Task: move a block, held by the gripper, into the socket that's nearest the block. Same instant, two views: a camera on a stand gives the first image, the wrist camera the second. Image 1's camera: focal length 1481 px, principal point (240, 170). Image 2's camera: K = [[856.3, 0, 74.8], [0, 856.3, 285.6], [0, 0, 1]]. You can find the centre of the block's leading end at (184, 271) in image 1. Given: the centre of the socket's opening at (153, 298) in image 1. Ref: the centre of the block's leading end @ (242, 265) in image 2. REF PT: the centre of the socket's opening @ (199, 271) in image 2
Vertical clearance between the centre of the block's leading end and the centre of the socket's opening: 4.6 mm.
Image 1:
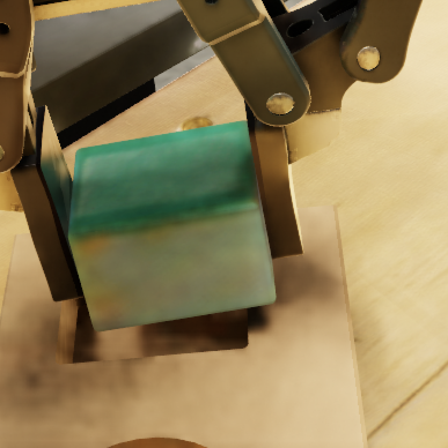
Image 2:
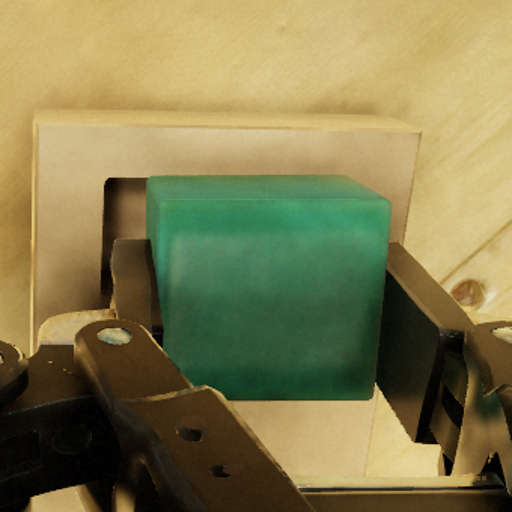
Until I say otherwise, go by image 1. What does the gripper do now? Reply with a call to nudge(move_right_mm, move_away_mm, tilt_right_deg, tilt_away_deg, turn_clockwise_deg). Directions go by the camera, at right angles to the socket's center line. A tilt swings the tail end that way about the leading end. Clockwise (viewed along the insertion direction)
nudge(-7.7, -2.0, 3, -4, 2)
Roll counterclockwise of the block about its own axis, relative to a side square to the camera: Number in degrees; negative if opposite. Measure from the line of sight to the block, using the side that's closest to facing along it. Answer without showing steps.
-7
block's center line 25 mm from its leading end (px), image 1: (162, 176)
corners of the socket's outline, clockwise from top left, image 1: (67, 254), (244, 237), (248, 348), (53, 365)
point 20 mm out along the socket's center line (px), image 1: (141, 226)
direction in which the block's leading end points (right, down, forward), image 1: [0.17, 0.85, 0.50]
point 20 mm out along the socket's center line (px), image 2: (222, 305)
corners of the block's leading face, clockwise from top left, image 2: (146, 174), (347, 173), (332, 350), (142, 351)
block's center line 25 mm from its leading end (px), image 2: (269, 302)
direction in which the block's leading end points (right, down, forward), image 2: [-0.01, -0.28, 0.96]
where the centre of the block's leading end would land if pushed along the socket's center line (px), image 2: (236, 258)
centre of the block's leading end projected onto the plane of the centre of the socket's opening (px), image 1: (186, 287)
